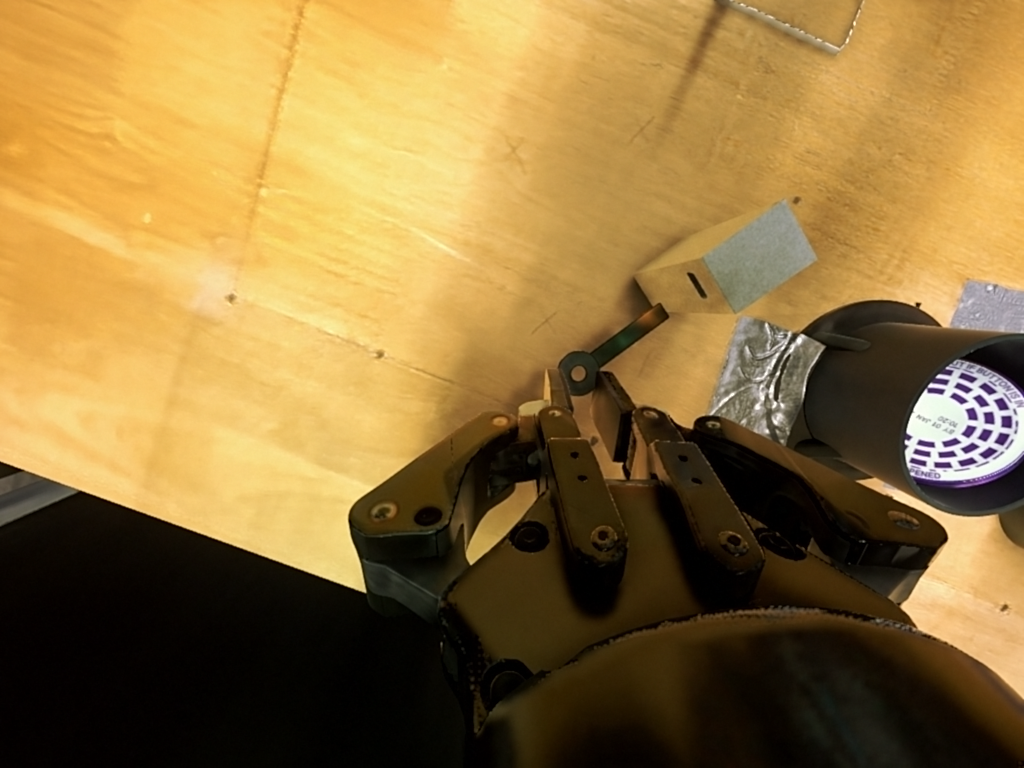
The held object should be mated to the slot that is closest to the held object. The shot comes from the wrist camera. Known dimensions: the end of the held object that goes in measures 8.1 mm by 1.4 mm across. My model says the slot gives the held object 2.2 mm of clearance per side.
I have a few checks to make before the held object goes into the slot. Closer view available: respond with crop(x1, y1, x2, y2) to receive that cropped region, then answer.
crop(600, 190, 760, 350)
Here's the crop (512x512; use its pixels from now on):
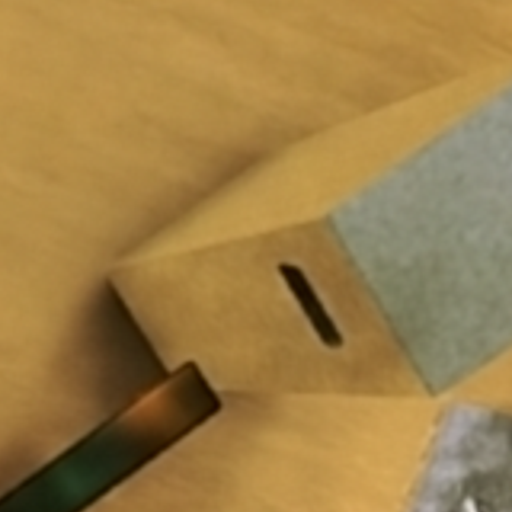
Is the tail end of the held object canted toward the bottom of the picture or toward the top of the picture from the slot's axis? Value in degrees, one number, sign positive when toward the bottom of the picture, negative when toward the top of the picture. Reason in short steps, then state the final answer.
Leading end at [208, 382]
20 mm back along its center line: [85, 474]
If it were straight, that would be at [81, 471]
The difference has a component of 5.0 px toward the bottom of the picture
At about 7.5 px/mm, that's 5.0 / 7.5 = 0.7 mm
Its tail end leans asin(0.7 / 20) = 2° that way, so its leading end points toward the top of the picture
Answer: 2
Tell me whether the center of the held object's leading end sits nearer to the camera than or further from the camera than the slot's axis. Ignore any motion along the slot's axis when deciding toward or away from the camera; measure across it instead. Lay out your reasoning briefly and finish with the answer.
Leading end at [208, 382], slot at [311, 305]
Gap along the axis ≈ 12.2 mm
Pushed straight in, it lands at [288, 327]
Its miss has a component of 31.0 px further from the camera
Scale that way ≈ 3.15 px/mm
Offset = 31.0 / 3.15 = 9.8 mm
Answer: Further
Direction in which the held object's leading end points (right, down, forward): [0.80, -0.60, -0.07]
